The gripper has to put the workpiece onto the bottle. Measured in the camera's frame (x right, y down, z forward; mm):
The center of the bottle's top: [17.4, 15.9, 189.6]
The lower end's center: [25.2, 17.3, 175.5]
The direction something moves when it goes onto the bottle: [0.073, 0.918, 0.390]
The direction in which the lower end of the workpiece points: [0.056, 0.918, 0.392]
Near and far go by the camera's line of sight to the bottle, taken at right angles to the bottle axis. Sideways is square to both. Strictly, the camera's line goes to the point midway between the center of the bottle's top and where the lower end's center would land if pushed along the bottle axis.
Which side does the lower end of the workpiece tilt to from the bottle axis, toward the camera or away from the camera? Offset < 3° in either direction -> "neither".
neither
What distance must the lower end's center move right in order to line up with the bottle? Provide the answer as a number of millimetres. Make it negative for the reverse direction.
-9
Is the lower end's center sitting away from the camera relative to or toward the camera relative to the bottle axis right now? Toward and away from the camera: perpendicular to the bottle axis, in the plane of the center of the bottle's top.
Toward
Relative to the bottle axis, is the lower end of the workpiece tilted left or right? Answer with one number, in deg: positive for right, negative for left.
-1.0
